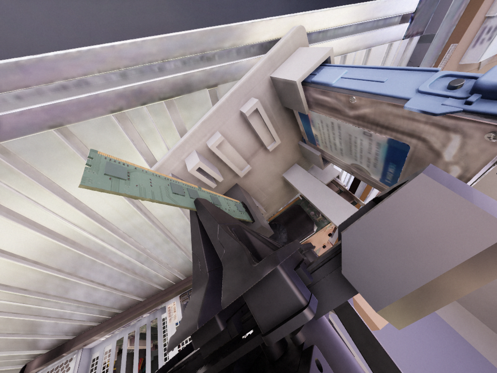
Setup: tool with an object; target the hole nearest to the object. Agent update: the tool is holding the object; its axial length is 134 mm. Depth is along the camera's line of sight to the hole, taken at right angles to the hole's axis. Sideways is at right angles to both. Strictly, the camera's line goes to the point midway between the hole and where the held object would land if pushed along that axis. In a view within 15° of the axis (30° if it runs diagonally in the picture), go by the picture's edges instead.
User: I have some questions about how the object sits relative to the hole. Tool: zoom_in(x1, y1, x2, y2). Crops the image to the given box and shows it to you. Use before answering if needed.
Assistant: zoom_in(130, 90, 280, 240)
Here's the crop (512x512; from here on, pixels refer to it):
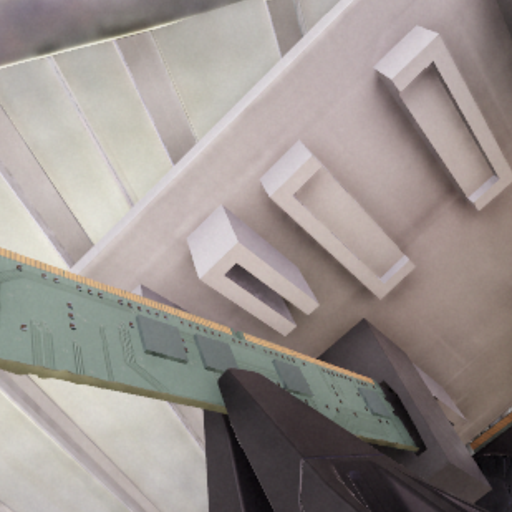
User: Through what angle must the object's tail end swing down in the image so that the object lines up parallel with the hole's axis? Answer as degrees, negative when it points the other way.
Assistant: -10
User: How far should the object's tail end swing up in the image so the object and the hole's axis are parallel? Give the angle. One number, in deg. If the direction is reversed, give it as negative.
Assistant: 10
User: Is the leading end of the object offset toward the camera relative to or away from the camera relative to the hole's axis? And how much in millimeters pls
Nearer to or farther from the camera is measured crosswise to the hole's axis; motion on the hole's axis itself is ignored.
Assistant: away, 0.1 mm
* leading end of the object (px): [395, 414]
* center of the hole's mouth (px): [399, 415]
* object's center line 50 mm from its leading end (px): [286, 382]
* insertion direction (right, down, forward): [0.51, 0.46, 0.72]
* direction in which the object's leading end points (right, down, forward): [0.57, 0.29, 0.77]
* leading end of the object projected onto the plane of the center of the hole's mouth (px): [399, 416]
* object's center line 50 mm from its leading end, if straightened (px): [298, 349]
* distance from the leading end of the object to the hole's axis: 0.2 mm
